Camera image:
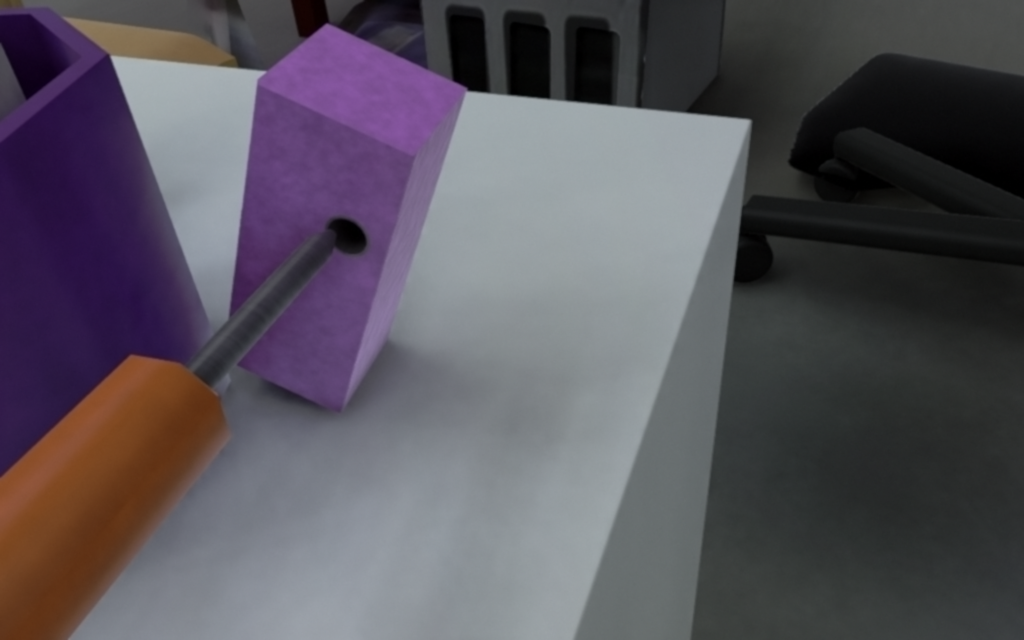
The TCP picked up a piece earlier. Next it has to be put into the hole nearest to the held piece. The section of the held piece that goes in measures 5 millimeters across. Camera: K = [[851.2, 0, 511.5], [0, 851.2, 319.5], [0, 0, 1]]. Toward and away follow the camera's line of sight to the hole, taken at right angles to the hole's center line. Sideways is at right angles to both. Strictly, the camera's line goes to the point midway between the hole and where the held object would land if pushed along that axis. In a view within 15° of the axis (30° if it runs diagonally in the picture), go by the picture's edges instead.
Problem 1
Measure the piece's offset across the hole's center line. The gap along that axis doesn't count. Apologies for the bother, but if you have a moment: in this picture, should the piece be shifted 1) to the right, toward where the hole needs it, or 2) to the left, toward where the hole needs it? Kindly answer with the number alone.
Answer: 1
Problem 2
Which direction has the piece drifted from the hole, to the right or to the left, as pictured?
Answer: It has drifted to the left.
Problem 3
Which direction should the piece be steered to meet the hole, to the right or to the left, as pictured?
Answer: It should be steered to the right.
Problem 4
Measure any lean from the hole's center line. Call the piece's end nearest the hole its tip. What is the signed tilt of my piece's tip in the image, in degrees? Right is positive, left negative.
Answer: 2.1°
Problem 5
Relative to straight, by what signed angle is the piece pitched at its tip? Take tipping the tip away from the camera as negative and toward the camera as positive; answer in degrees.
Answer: -2.6°
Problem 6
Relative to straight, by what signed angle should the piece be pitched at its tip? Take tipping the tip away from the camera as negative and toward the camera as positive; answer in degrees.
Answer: +2.6°
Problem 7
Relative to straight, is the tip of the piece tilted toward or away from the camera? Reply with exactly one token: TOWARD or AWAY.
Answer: AWAY
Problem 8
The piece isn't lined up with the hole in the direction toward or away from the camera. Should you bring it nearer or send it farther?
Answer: Farther
